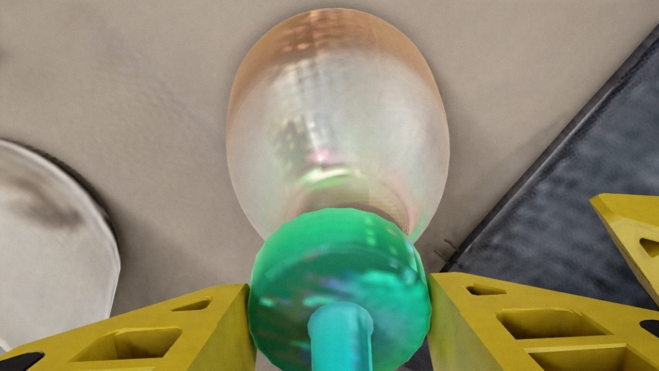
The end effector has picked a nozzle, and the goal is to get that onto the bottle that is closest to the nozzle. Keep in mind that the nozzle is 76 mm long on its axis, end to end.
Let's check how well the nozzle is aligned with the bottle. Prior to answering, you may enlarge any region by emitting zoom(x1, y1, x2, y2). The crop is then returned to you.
zoom(230, 51, 550, 371)
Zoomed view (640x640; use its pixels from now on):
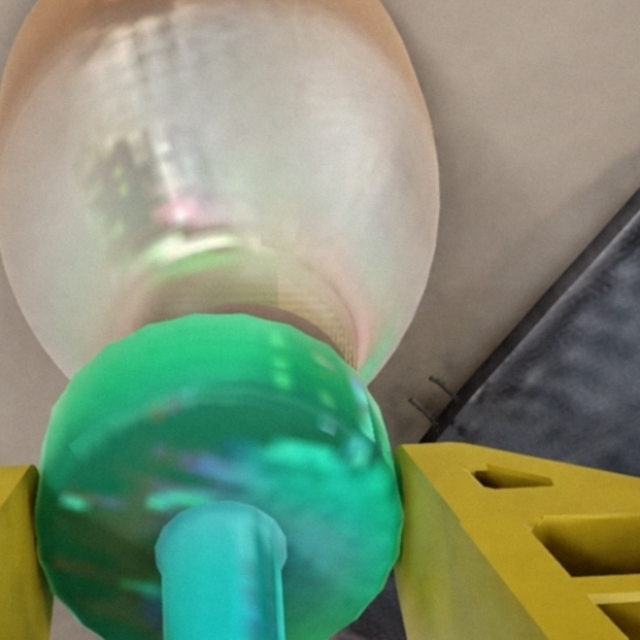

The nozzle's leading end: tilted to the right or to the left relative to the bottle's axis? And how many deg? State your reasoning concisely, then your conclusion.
Leading end at [214, 457]
20 mm back along its center line: [224, 614]
If it were straight, that would be at [226, 616]
The difference has a component of 1.3 px to the left
At about 12.86 px/mm, that's 1.3 / 12.86 = 0.1 mm
Its rear end leans asin(0.1 / 20) = 0° that way
So: 0 degrees

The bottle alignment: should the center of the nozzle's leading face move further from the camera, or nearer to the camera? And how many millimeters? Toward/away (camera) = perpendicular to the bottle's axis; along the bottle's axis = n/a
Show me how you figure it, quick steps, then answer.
Leading end at [214, 457], bottle at [238, 402]
Gap along the axis ≈ 12.4 mm
Pushed straight on, it lands at [208, 383]
Its miss has a component of 22.2 px nearer to the camera
Scale that way ≈ 7.99 px/mm
Offset = 22.2 / 7.99 = 2.8 mm
So: further, 2.8 mm

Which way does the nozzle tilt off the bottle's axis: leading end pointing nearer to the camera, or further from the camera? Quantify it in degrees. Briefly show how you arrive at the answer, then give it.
If it were straight, the nozzle would be seen about 38° from end-on
It's seen about 37° from end-on
Its rear end leans 38 - 37 = 1° nearer to the camera, so its leading end points further from the camera
So: further, 1 degree
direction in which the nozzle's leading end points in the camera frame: [-0.03, -0.46, 0.89]
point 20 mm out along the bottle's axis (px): [253, 532]
